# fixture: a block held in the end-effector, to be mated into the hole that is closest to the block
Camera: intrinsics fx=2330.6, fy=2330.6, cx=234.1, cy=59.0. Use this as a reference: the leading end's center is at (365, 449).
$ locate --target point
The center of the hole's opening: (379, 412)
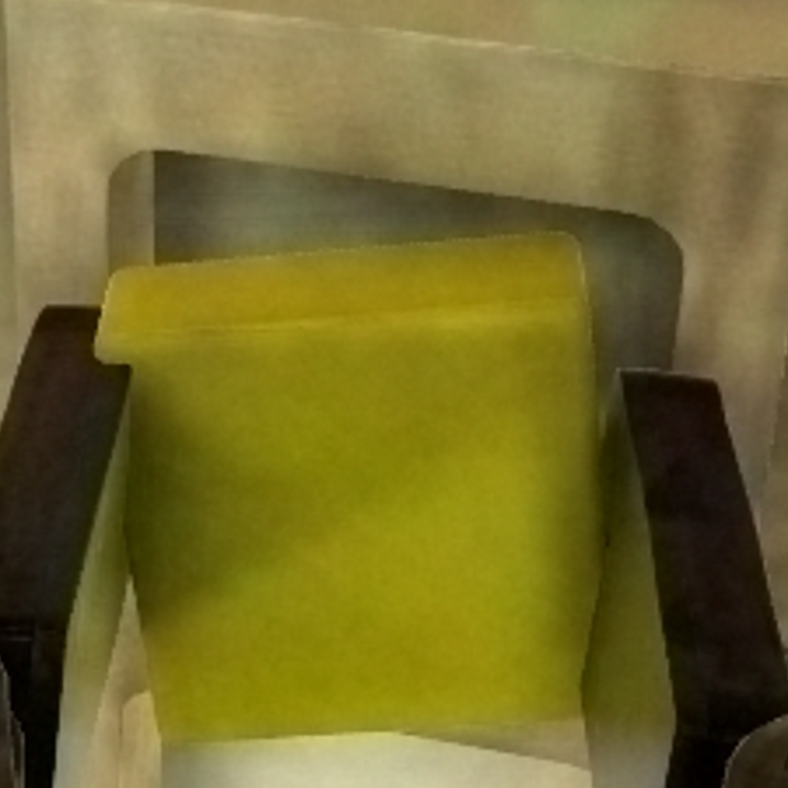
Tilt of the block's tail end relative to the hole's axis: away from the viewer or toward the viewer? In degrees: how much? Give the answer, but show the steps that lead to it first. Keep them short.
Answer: Leading end at (365, 449)
10 mm back along its center line: (363, 530)
If it were straight, that would be at (337, 544)
The difference has a component of 18.6 px toward the viewer
At about 11.45 px/mm, that's 18.6 / 11.45 = 1.6 mm
Its tail end leans asin(1.6 / 10) = 9° that way, so its leading end points away from the viewer
Answer: 9 degrees toward
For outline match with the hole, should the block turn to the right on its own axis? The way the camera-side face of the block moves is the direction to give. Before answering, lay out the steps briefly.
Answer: Across its leading end, its midline runs from (141, 465) to (593, 432)
Matched to the hole, that would run from (139, 435) to (593, 462)
So it's rolled about 9° to the left
Answer: Yes
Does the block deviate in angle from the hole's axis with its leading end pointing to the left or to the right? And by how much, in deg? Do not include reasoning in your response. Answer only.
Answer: 8 degrees left
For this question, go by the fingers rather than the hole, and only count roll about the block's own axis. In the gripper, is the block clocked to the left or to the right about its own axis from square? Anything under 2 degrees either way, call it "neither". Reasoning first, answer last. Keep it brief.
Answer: Across its leading end, its midline runs from (141, 465) to (593, 432)
Square in the fingers, that would run from (139, 426) to (592, 471)
So it's rolled about 12° to the left
Answer: Left
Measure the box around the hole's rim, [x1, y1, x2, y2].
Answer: [105, 143, 693, 663]
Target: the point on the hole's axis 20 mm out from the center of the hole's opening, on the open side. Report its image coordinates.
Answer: (324, 605)
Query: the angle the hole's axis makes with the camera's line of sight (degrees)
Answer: 39
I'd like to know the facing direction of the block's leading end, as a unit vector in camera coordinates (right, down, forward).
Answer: [0.06, -0.38, 0.92]
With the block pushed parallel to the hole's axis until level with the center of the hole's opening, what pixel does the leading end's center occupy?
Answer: (377, 407)
